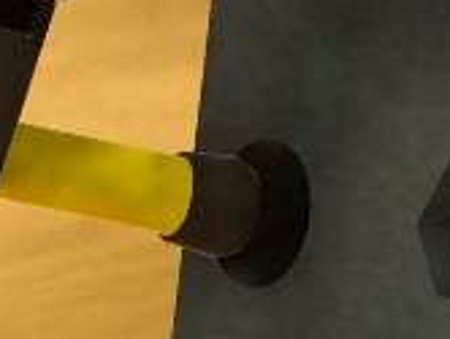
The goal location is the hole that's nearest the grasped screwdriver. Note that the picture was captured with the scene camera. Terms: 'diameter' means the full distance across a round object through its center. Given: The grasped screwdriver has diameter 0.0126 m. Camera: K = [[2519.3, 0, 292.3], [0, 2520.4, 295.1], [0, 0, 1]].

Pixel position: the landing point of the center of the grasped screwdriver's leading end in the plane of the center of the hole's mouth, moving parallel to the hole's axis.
[257, 212]
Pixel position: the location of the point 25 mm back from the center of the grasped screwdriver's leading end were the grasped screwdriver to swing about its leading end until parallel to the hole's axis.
[76, 184]
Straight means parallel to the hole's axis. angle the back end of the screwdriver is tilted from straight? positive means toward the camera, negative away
-14°
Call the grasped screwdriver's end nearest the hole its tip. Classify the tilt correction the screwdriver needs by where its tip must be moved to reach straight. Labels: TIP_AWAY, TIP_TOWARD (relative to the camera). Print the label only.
TIP_AWAY
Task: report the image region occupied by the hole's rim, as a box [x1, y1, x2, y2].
[210, 138, 311, 289]
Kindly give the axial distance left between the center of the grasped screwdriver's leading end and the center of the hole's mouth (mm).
3.0 mm
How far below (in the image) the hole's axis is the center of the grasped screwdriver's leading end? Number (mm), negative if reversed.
0.0
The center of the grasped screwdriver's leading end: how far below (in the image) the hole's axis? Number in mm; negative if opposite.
0.0
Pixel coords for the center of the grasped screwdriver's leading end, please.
[239, 210]
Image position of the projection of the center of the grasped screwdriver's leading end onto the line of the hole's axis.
[241, 210]
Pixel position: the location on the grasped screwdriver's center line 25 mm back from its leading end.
[53, 170]
